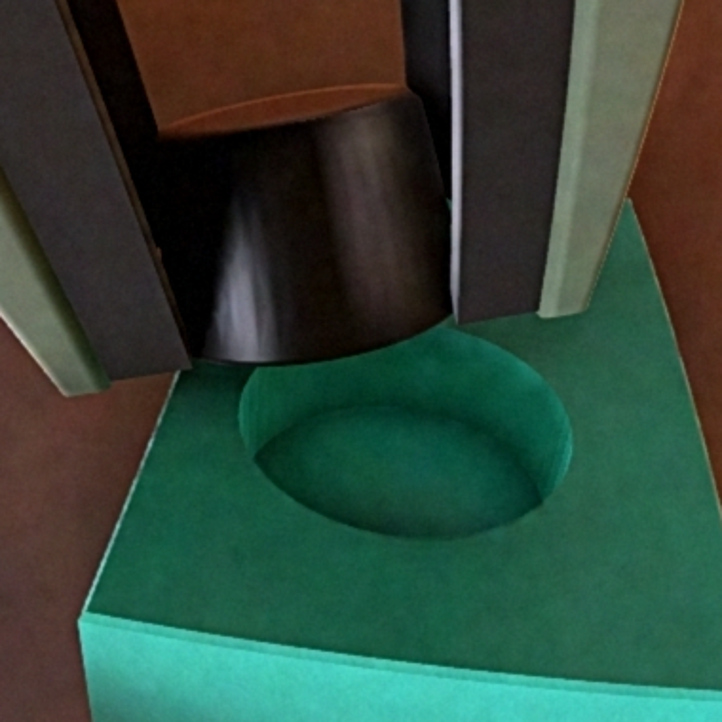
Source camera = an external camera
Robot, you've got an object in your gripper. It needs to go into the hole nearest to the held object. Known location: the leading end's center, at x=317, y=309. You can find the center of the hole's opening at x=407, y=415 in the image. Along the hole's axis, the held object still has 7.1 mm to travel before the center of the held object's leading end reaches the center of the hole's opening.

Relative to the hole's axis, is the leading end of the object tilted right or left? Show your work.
Leading end at x=317, y=309
10 mm back along its center line: x=300, y=208
If it were straight, that would be at x=322, y=216
The difference has a component of 24.6 px left
At about 10.84 px/mm, that's 24.6 / 10.84 = 2.3 mm
Its back end leans asin(2.3 / 10) = 13° that way, so its leading end points right
Answer: Right
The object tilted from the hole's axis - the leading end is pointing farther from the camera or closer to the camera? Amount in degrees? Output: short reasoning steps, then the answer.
If it were straight, the object would be seen about 57° from end-on
It's seen about 72° from end-on
Its back end leans 72 - 57 = 15° farther from the camera, so its leading end points closer to the camera
Answer: 15° closer
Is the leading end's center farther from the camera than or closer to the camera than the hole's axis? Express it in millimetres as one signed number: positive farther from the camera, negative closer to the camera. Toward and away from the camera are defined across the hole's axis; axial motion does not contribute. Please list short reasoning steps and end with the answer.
Leading end at x=317, y=309, hole at x=407, y=415
Gap along the axis ≈ 7.1 mm
Pushed straight in, it lands at x=313, y=368
Its miss has a component of 37.3 px farther from the camera
Scale that way ≈ 6.31 px/mm
Offset = 37.3 / 6.31 = 5.9 mm
Answer: 5.9
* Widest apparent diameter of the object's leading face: 299 px
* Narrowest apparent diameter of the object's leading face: 96 px
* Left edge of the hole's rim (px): x=240, y=397
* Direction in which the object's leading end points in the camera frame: [0.21, 0.93, 0.29]
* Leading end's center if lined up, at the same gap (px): x=416, y=354
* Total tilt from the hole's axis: 19°
